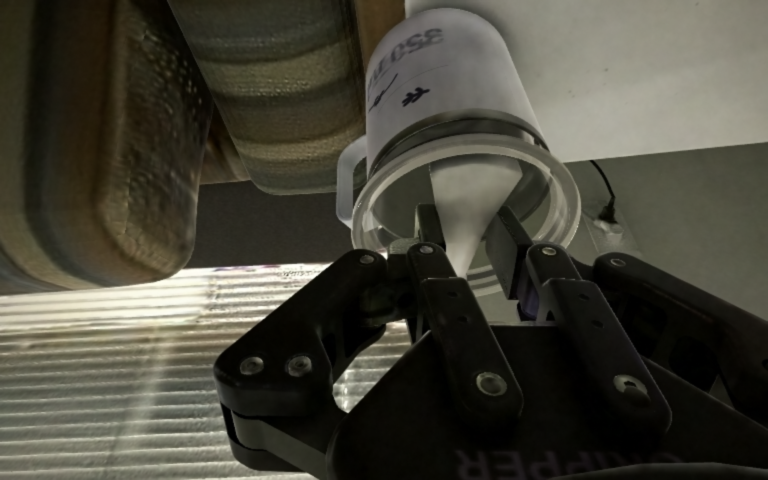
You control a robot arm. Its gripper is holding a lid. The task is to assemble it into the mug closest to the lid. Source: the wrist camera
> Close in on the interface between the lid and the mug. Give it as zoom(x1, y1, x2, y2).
zoom(290, 10, 650, 370)
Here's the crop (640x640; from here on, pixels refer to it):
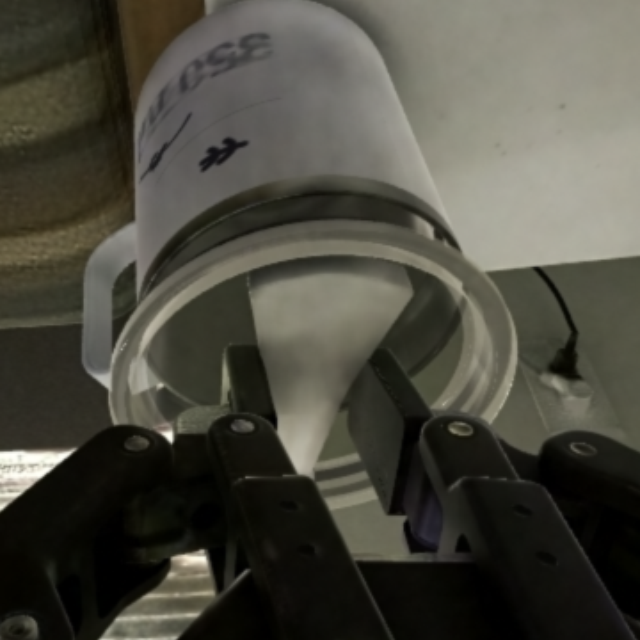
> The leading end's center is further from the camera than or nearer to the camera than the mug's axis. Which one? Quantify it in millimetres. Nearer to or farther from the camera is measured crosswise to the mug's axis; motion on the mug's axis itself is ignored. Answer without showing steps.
Nearer, 13.8 mm
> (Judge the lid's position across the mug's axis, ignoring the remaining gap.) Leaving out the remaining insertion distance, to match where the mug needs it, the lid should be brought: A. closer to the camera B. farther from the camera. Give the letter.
B
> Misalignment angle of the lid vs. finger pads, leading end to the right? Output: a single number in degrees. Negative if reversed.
0
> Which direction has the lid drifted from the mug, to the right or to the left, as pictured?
It has drifted to the left.
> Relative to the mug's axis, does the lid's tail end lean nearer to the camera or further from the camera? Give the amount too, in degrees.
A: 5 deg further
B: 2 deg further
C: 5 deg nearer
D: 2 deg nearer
C
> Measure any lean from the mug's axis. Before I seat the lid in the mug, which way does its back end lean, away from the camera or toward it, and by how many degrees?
Toward the camera, by 5 degrees.
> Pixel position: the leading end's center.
(301, 368)
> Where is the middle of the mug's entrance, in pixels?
(299, 326)
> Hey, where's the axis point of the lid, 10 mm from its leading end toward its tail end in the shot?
(306, 399)
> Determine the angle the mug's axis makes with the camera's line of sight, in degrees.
48 deg
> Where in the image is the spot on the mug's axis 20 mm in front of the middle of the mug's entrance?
(310, 384)
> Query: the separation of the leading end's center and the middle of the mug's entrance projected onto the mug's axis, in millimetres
25.2 mm
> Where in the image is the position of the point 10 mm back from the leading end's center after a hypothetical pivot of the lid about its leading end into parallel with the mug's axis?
(307, 402)
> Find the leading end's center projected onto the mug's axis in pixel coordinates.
(313, 400)
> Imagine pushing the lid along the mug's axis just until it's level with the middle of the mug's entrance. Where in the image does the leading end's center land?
(287, 292)
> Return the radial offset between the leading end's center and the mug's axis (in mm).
13.9 mm
